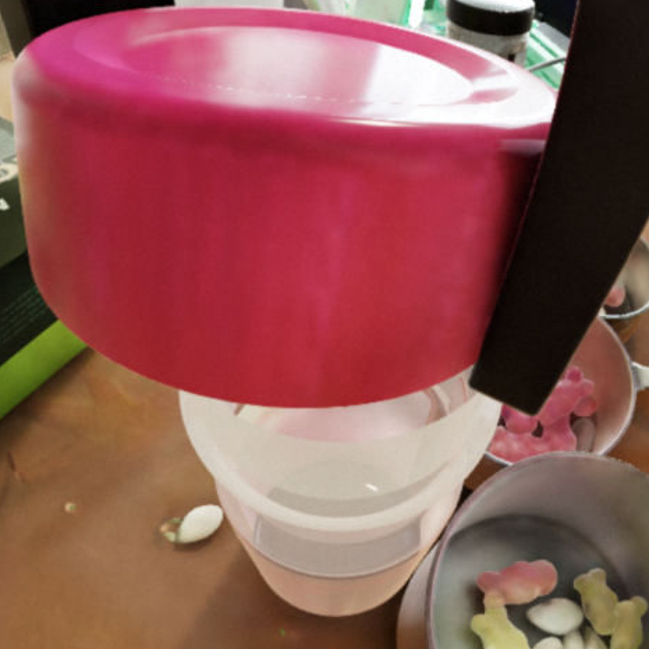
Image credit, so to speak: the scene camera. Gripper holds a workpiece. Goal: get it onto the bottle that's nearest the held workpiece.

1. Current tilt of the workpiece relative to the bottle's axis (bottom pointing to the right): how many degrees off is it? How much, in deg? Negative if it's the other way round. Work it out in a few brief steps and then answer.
Bottom at (279, 223)
20 mm back along its center line: (298, 38)
If it were straight, that would be at (259, 53)
The difference has a component of 38.4 px to the right
At about 11.13 px/mm, that's 38.4 / 11.13 = 3.5 mm
Its top leans asin(3.5 / 20) = 10° that way, so its bottom points to the left
So: -10

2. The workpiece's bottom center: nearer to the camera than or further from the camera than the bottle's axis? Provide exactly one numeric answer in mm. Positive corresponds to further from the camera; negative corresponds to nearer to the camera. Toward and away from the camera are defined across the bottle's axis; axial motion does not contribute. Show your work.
Bottom at (279, 223), bottle at (341, 356)
Gap along the axis ≈ 29.5 mm
Pushed straight on, it lands at (296, 370)
Its miss has a component of 10.7 px nearer to the camera
Scale that way ≈ 5.58 px/mm
Offset = 10.7 / 5.58 = 1.9 mm
So: -1.9

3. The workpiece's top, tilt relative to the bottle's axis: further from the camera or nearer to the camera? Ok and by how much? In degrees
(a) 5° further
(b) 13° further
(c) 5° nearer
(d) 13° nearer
b

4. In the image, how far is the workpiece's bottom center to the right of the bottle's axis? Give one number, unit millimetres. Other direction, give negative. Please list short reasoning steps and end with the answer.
Bottom at (279, 223), bottle at (341, 356)
Gap along the axis ≈ 29.5 mm
Pushed straight on, it lands at (296, 370)
Its miss has a component of 45.7 px to the left
Scale that way ≈ 6.68 px/mm
Offset = 45.7 / 6.68 = 6.8 mm
So: -6.8
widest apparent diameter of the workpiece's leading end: 490 px
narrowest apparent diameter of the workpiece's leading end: 269 px
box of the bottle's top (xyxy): [180, 243, 500, 512]
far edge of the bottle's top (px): (331, 242)
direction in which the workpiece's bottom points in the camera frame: [-0.08, 0.84, 0.53]
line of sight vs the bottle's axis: 33°
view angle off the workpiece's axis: 61°
